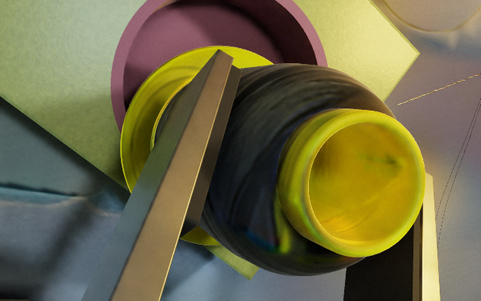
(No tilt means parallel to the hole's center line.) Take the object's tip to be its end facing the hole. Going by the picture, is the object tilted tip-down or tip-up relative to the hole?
tip-down
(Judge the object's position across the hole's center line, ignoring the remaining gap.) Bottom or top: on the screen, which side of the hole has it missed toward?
bottom
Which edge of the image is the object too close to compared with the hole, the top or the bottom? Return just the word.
bottom
